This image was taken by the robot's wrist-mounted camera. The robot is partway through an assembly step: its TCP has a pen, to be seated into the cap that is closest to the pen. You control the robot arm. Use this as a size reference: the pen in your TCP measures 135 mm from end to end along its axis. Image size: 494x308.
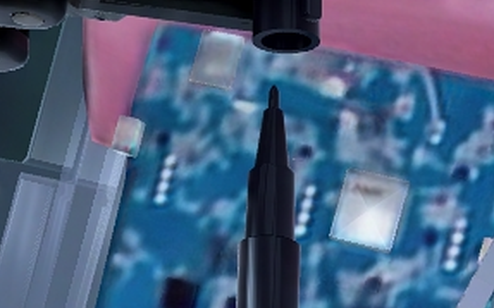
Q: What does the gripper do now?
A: Tilt the pen's tail end 6 degrees away from the camera, pivoting on its leading end. Move the pen 2 mm right. Then slide it straight in.
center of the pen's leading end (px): (274, 85)
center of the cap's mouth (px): (286, 41)
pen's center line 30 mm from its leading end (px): (268, 267)
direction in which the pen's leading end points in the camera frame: [0.02, -0.98, 0.19]
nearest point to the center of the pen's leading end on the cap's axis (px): (285, 86)
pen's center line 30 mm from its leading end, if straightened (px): (270, 272)
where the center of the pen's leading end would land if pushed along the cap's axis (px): (275, 40)
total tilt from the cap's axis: 6 degrees
